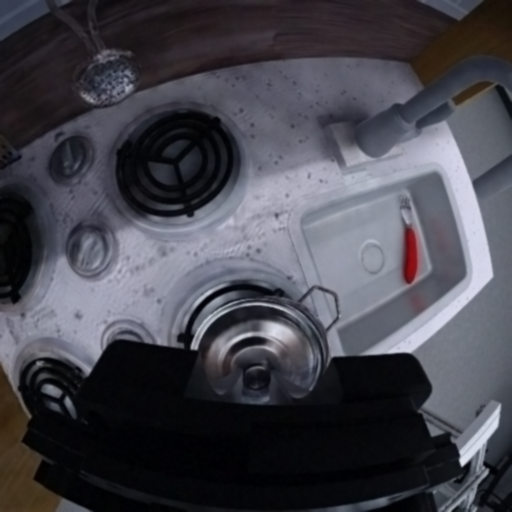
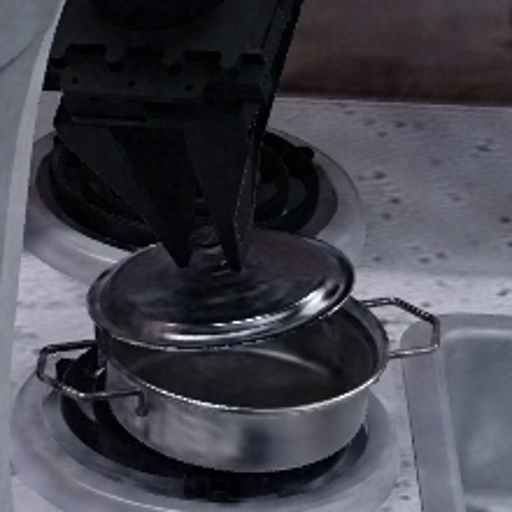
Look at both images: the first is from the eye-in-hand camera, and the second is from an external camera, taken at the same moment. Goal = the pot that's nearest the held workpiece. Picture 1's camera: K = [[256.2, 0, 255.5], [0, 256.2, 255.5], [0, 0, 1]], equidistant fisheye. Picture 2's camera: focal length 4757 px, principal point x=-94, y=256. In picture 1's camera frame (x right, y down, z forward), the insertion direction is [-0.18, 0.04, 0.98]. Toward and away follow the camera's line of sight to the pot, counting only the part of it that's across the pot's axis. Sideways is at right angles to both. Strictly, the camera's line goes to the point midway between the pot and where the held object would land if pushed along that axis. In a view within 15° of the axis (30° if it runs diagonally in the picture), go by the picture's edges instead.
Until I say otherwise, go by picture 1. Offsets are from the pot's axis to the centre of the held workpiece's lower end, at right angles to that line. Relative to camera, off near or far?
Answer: Near
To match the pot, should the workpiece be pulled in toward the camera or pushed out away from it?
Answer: Pushed out
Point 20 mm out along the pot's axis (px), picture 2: x=247, y=282
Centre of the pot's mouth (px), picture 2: x=242, y=334
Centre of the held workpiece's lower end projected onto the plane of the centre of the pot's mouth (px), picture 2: x=217, y=320
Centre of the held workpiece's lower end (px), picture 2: x=220, y=290
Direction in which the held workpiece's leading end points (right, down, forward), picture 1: [0.02, 0.03, 1.00]
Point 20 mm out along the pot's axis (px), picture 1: x=275, y=375
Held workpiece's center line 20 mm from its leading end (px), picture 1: x=256, y=376
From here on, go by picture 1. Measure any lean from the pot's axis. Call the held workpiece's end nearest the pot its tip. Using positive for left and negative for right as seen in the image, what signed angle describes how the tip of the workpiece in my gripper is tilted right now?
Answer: -10.4°
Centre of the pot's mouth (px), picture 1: x=268, y=364
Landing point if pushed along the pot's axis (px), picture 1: x=253, y=358
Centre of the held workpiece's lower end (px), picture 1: x=257, y=364
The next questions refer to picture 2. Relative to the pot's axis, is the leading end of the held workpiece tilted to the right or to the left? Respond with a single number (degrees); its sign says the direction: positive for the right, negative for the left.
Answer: 11.3
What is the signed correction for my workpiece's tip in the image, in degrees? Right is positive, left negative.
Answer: -11.3°
